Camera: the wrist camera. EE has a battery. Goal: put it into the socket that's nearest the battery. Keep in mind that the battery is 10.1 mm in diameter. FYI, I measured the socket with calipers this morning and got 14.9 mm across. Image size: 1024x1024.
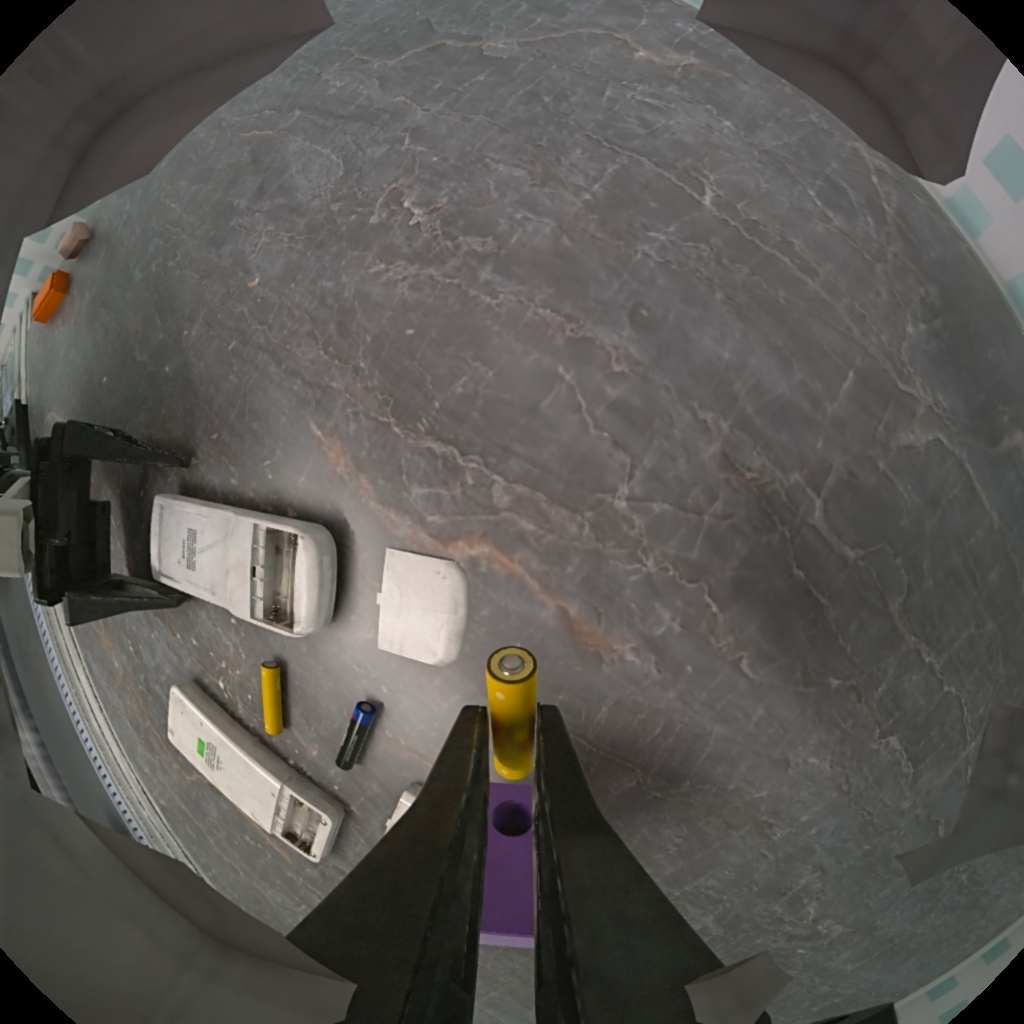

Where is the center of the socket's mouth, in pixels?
[512, 817]
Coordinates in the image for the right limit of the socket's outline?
[534, 818]
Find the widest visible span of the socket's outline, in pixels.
43 px
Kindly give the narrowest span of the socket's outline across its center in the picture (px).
37 px
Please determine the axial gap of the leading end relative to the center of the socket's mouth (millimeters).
50.0 mm
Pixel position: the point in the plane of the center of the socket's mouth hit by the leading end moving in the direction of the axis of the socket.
[512, 830]
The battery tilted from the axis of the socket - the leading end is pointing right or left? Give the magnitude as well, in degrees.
Right, 1 degree
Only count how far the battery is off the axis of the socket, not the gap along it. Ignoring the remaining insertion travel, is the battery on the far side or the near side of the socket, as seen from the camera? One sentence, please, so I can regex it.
It is on the near side.
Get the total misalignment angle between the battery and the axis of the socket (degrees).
2 degrees
